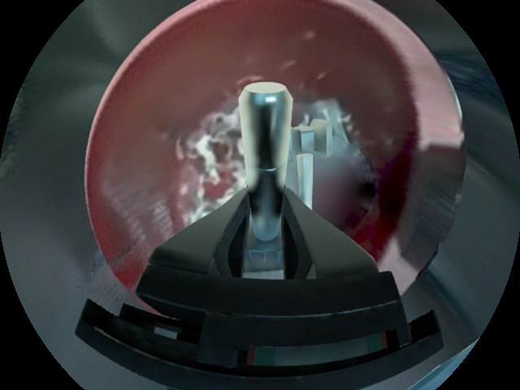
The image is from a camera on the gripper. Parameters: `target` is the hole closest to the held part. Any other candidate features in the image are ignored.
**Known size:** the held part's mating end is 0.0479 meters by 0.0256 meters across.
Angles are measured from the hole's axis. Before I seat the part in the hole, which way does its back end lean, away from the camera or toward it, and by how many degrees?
Away from the camera, by 3 degrees.

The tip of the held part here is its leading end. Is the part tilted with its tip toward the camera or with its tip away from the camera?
It's tilted 3° with its tip toward the camera.

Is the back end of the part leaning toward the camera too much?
No

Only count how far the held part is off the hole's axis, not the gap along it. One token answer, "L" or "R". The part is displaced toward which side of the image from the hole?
L

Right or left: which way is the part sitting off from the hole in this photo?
left

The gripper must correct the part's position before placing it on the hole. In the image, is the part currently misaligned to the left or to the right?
To the left

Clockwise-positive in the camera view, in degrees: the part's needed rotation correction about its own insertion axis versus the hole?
-9°

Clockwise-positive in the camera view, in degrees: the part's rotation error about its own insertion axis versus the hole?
9°
